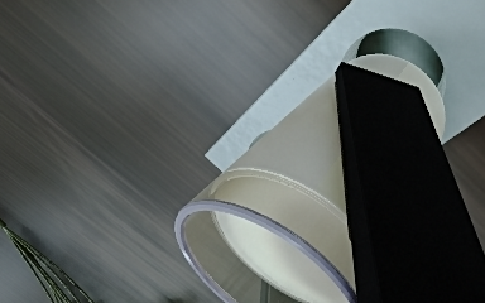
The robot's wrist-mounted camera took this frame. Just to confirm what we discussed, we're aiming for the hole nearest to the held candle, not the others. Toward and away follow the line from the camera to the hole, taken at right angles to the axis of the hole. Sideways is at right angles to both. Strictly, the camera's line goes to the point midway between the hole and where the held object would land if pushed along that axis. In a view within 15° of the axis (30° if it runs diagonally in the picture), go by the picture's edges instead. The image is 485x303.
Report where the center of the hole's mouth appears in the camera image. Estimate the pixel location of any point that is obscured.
[390, 83]
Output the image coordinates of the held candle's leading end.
[386, 108]
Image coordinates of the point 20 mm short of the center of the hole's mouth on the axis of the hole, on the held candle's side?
[384, 97]
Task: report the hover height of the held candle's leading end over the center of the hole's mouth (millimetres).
22.4
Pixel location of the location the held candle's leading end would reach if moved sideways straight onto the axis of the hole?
[383, 98]
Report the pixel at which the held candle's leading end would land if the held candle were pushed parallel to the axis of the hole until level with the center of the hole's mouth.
[392, 92]
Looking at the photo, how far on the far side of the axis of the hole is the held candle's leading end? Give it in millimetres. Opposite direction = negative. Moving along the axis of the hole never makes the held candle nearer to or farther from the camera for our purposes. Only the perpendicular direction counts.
3.7
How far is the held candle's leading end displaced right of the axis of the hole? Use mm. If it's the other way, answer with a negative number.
2.8
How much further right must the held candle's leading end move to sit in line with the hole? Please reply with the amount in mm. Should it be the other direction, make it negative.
-2.8
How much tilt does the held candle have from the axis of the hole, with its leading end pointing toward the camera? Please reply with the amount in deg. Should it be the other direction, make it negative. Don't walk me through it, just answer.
14
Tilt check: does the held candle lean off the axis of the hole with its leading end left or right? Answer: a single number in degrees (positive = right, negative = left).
7
